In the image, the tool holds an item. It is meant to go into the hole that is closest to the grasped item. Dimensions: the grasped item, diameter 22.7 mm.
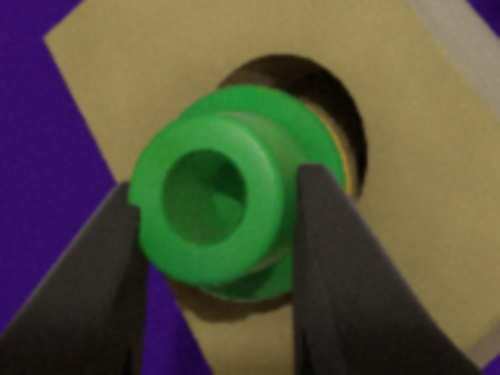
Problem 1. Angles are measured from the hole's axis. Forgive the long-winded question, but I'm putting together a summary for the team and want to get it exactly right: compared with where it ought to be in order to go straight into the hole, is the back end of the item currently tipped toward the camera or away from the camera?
Toward

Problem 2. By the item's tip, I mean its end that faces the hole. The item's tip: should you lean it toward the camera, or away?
toward

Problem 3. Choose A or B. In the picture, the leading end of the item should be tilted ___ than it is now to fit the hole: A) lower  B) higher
A

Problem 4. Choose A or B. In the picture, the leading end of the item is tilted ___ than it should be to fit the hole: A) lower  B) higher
B

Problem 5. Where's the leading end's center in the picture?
x=260, y=186

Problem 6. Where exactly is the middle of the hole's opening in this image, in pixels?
x=277, y=153

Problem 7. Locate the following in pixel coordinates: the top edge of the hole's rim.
x=283, y=53

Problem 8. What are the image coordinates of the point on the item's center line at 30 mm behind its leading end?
x=206, y=197

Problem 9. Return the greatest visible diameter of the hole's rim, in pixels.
206 px

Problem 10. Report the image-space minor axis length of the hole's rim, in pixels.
173 px

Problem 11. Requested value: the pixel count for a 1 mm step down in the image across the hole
8.4

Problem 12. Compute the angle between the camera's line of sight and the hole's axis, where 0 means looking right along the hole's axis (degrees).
25.2°

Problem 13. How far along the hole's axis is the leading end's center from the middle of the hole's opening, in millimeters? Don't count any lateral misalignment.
5 mm

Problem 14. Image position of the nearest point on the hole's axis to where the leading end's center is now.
x=261, y=151

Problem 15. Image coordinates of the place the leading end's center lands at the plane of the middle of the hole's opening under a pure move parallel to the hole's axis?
x=275, y=187

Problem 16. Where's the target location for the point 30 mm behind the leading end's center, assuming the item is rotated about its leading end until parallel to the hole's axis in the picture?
x=127, y=182

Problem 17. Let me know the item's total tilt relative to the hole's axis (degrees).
16.3°
